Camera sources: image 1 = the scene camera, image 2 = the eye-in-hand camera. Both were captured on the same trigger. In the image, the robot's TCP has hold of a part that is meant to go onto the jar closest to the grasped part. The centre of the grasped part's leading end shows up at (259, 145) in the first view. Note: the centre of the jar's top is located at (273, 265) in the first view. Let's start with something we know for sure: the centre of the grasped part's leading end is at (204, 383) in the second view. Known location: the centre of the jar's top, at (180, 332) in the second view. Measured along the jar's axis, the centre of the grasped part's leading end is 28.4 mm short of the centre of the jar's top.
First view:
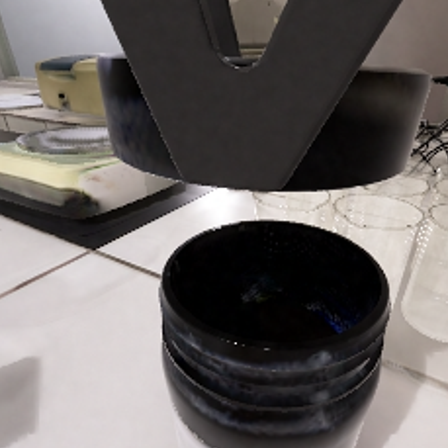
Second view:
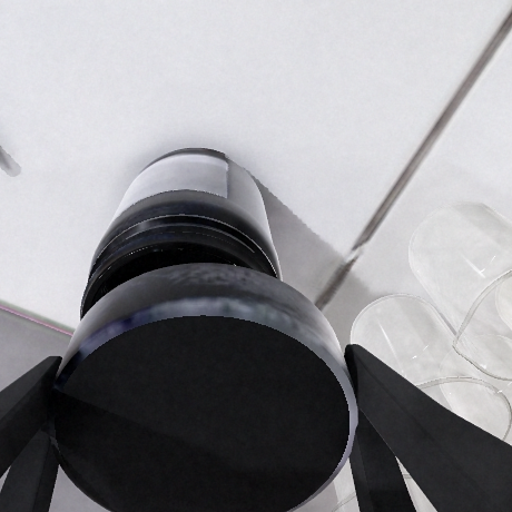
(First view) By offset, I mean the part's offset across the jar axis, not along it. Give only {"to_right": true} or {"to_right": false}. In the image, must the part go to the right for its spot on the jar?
{"to_right": true}
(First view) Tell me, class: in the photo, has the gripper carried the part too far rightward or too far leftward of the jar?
It has carried it too far leftward.
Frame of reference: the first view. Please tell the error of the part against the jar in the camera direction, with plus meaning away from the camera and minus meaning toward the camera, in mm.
+7.7 mm
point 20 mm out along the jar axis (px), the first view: (278, 191)
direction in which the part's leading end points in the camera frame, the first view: [-0.04, 0.86, 0.52]
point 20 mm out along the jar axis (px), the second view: (175, 376)
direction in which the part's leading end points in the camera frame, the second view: [-0.02, -0.47, 0.88]
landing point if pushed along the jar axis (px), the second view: (207, 319)
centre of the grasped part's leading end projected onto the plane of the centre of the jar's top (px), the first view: (257, 249)
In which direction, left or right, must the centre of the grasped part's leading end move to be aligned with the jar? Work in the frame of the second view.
left
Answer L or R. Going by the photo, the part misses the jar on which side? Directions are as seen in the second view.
R
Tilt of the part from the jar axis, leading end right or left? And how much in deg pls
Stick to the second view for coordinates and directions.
left, 0.4°
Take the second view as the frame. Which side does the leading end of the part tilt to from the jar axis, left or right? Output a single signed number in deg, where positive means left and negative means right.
0.4
